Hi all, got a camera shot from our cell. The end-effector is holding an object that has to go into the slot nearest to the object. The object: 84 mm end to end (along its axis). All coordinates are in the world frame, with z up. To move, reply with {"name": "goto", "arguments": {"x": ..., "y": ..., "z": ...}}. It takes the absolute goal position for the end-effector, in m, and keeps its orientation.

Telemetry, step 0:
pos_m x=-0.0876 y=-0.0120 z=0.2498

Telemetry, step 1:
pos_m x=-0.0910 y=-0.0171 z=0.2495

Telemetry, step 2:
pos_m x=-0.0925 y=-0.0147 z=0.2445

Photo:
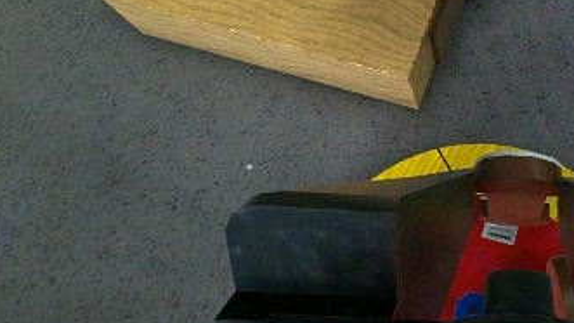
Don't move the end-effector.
{"name": "goto", "arguments": {"x": -0.0925, "y": -0.0147, "z": 0.2445}}
